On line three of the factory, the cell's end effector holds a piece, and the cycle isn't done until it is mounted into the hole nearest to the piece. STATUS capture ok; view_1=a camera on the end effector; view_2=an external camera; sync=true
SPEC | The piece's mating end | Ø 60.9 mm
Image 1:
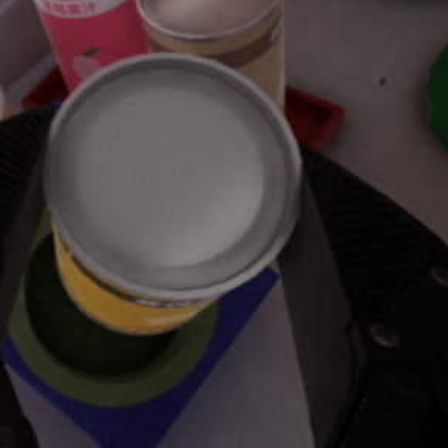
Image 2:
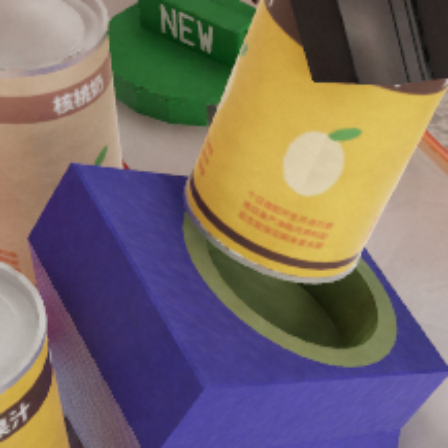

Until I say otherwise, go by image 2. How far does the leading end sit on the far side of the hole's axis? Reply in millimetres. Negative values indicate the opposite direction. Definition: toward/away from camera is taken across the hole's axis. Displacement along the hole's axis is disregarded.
9
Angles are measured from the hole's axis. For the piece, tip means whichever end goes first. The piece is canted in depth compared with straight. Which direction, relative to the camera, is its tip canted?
Away from the camera
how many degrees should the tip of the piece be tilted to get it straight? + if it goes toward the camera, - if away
+3°
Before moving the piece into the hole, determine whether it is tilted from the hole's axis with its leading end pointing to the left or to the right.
Right
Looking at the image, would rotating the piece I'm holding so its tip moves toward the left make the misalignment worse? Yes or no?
No
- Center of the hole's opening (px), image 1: [110, 291]
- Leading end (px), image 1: [138, 249]
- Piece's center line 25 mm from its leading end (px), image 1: [145, 233]
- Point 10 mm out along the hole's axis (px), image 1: [113, 291]
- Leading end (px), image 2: [273, 222]
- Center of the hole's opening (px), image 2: [295, 274]
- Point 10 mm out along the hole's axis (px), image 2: [311, 253]
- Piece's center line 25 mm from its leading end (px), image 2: [301, 161]
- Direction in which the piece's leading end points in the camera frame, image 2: [-0.45, 0.72, 0.52]
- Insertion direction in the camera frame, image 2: [-0.59, 0.66, 0.46]
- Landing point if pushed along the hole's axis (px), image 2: [264, 234]
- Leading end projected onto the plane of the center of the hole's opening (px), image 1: [136, 249]
